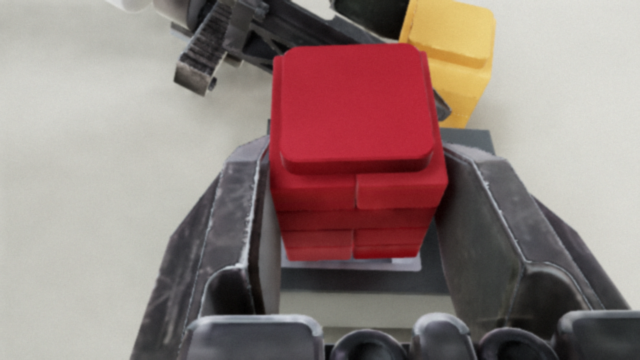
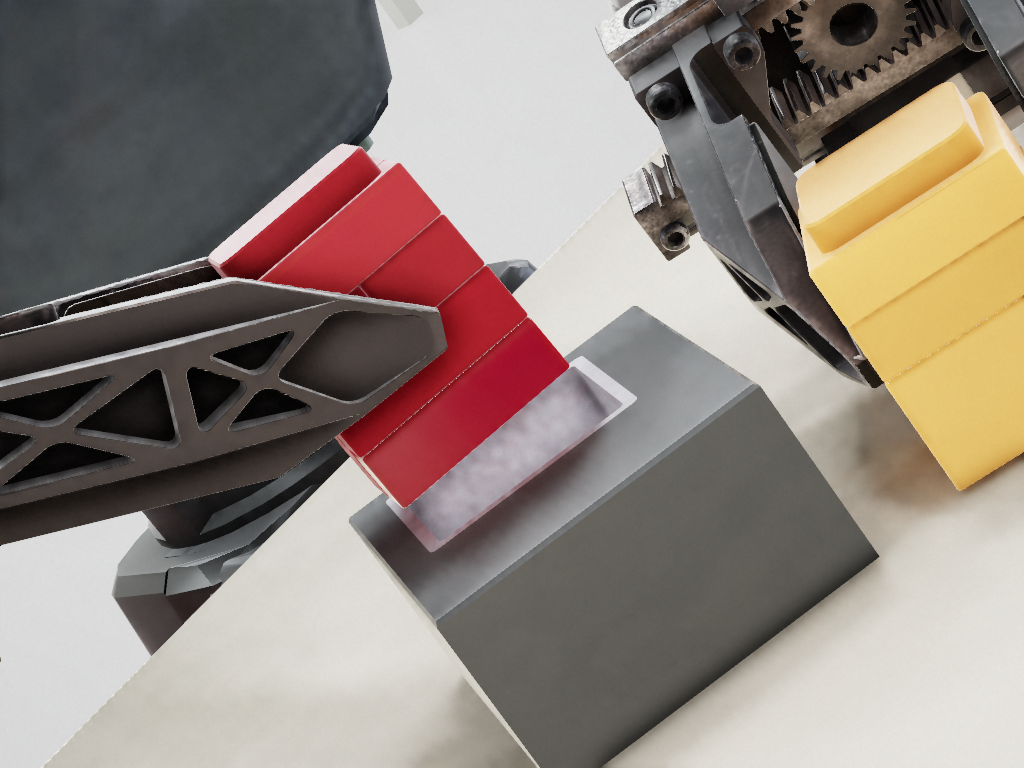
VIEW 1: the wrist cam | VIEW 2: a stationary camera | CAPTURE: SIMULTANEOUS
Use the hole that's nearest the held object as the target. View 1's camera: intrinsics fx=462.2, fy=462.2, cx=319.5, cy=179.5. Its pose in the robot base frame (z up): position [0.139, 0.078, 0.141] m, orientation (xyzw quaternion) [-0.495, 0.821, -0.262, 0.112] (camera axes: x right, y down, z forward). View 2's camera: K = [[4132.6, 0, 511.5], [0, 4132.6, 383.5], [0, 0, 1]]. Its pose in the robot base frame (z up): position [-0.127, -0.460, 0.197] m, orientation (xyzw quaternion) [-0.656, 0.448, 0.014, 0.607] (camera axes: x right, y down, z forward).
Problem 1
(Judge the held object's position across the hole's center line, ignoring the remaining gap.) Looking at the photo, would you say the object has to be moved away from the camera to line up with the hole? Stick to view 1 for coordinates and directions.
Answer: Yes
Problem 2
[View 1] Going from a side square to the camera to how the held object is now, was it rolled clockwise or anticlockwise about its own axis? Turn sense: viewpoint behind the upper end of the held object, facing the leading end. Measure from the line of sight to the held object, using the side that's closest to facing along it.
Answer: Anticlockwise
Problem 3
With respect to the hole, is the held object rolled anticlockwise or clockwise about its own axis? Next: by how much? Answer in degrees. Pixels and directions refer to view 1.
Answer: 1° anticlockwise
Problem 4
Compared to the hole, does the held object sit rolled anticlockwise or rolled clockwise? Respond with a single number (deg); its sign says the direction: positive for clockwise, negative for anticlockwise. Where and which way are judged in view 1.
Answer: -1
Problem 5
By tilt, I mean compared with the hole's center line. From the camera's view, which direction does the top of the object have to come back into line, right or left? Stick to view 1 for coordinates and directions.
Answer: Right
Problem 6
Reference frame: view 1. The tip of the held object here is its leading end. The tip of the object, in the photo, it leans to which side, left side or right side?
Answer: right
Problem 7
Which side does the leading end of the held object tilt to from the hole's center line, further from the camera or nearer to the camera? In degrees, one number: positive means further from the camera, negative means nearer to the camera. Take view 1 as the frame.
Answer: 5
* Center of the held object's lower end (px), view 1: (349, 202)
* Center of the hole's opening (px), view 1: (347, 206)
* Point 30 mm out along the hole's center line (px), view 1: (364, 139)
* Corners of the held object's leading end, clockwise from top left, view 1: (289, 153), (403, 150), (417, 258), (287, 261)
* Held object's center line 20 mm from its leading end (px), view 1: (351, 163)
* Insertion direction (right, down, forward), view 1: [-0.08, 0.54, 0.84]
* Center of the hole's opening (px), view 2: (508, 451)
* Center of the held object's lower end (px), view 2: (471, 428)
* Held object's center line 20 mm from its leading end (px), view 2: (384, 324)
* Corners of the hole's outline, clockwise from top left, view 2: (397, 496), (573, 365), (624, 404), (440, 542)
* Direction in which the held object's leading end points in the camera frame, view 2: [0.63, 0.76, 0.16]
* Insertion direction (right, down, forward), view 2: [0.56, 0.78, 0.26]
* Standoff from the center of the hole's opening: 6.0 mm
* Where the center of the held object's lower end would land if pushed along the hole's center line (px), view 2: (494, 460)
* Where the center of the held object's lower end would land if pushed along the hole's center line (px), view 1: (346, 213)
